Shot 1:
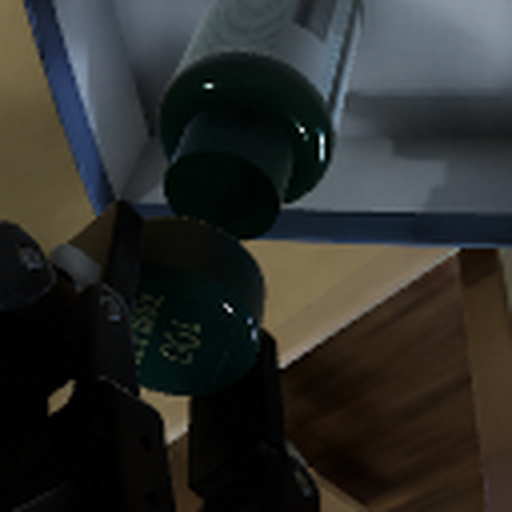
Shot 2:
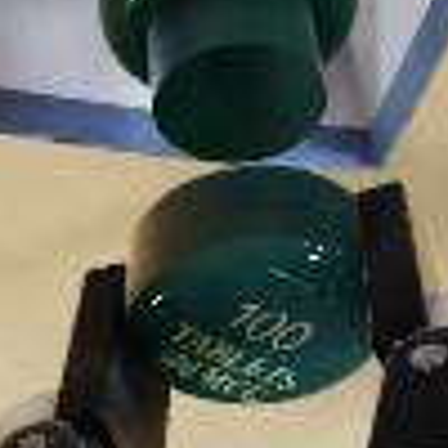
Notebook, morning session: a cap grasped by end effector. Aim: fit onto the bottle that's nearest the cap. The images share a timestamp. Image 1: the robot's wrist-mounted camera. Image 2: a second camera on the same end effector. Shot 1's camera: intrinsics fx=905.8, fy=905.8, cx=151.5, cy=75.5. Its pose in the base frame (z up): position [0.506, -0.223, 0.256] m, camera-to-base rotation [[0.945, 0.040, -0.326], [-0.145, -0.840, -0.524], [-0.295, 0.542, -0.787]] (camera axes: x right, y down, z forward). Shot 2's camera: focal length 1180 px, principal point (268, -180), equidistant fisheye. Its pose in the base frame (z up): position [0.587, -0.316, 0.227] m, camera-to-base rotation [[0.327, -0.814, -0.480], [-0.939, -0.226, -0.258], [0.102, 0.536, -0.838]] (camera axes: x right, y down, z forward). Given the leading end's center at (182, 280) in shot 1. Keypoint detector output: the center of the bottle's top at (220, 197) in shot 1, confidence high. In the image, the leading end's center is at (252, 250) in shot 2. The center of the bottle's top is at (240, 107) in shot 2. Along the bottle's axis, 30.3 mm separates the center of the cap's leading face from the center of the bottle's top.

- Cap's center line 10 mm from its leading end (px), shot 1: (173, 311)
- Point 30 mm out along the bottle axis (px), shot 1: (190, 280)
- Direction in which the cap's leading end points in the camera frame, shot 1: [0.22, -0.51, 0.83]
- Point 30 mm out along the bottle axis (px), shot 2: (256, 241)
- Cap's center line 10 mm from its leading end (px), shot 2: (257, 297)
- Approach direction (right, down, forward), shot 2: [-0.10, -0.54, 0.84]
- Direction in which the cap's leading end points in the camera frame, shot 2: [-0.09, -0.46, 0.89]
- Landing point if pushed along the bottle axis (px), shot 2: (236, 114)
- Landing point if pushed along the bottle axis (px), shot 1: (213, 196)
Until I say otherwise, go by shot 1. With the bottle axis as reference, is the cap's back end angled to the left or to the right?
Right
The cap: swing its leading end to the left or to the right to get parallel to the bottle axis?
Right
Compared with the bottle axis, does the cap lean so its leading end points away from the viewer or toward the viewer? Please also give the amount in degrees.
Away, 4 degrees
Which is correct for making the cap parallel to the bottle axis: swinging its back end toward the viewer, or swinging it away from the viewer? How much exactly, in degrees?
Away, 4 degrees
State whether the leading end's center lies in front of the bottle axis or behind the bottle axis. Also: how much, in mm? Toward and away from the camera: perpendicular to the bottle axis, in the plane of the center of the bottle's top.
Behind, 1 mm
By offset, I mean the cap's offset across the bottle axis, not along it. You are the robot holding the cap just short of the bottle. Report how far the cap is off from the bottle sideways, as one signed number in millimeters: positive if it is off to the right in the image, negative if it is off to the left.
-2 mm
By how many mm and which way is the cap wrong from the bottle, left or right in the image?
2 mm left
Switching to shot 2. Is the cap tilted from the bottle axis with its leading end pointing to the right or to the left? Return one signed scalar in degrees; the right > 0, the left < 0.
1
